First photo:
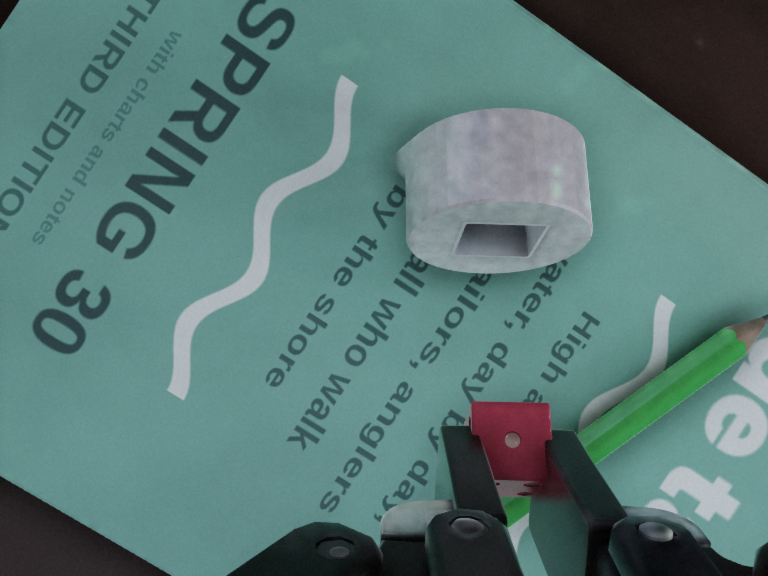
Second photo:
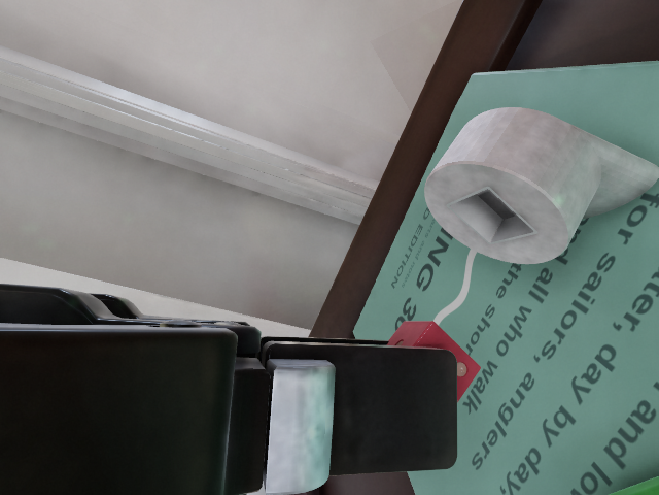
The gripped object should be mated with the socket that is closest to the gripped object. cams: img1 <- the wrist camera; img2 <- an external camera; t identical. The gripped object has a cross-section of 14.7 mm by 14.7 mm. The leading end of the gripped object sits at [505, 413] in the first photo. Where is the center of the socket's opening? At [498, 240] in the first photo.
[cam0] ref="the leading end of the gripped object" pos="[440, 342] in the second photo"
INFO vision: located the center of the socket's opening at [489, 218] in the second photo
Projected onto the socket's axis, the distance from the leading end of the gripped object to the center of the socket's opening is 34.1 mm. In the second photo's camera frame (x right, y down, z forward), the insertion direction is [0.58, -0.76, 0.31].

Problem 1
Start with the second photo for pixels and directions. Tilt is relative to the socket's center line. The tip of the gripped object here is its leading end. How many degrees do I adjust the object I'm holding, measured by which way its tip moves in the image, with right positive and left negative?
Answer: -5°
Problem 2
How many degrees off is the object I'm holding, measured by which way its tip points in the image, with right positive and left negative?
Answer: 5°
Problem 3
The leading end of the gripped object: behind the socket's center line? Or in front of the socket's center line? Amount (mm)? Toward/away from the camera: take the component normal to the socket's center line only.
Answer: Behind, 1.8 mm
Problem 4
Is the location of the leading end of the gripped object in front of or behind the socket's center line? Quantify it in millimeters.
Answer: Behind, 1.8 mm
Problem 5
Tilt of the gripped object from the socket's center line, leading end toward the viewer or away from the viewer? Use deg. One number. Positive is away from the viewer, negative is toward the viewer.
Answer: 1
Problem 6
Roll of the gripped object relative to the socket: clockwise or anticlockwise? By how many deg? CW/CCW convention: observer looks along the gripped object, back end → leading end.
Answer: Anticlockwise, 3°
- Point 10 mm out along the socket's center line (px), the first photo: [500, 287]
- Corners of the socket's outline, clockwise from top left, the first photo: [466, 223], [546, 226], [527, 256], [453, 254]
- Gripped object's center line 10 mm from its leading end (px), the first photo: [507, 463]
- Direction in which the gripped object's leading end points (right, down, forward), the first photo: [0.02, -0.90, 0.43]
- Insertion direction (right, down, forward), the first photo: [0.00, -0.94, 0.34]
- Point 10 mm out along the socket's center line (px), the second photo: [470, 247]
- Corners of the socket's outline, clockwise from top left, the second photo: [448, 206], [488, 188], [534, 231], [489, 243]
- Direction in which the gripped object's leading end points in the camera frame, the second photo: [0.65, -0.70, 0.30]
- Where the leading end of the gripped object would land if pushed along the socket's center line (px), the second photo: [505, 230]
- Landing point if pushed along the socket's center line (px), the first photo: [496, 251]
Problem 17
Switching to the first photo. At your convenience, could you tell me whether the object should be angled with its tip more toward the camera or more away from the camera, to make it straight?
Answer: Toward
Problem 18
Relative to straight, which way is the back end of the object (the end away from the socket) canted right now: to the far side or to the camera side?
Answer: Camera side
